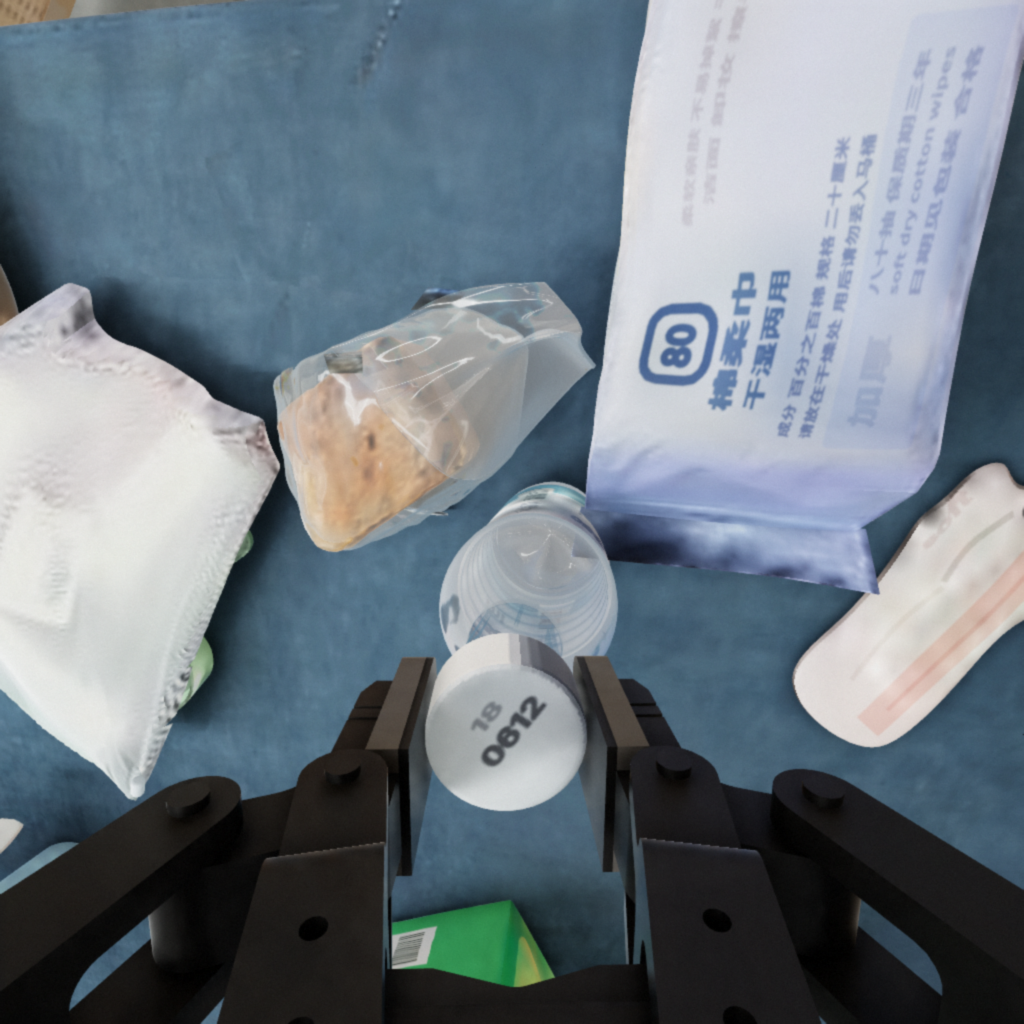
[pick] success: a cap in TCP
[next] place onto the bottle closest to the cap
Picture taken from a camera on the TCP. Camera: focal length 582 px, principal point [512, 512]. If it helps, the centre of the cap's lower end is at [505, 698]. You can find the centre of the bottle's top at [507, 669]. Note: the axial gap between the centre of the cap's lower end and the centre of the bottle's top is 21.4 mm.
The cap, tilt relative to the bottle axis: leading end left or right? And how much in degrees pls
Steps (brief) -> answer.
Leading end at [505, 698]
10 mm back along its center line: [505, 724]
If it were straight, that would be at [497, 724]
The difference has a component of 7.9 px right
At about 5.15 px/mm, that's 7.9 / 5.15 = 1.5 mm
Its back end leans asin(1.5 / 10) = 9° that way, so its leading end points left
So: 9° left
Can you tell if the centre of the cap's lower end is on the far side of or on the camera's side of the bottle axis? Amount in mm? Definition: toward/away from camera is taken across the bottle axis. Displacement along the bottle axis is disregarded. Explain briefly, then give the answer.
Leading end at [505, 698], bottle at [507, 669]
Gap along the axis ≈ 21.4 mm
Pushed straight on, it lands at [518, 655]
Its miss has a component of 16.7 px towards the camera
Scale that way ≈ 3.71 px/mm
Offset = 16.7 / 3.71 = 4.5 mm
So: 4.5 mm to the camera's side
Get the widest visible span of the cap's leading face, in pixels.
144
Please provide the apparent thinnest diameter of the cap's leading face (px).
132
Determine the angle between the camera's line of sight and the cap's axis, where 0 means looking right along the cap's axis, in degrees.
29
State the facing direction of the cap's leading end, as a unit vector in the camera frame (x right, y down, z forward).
[-0.02, -0.19, 0.98]
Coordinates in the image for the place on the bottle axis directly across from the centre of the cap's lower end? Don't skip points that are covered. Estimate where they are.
[493, 714]
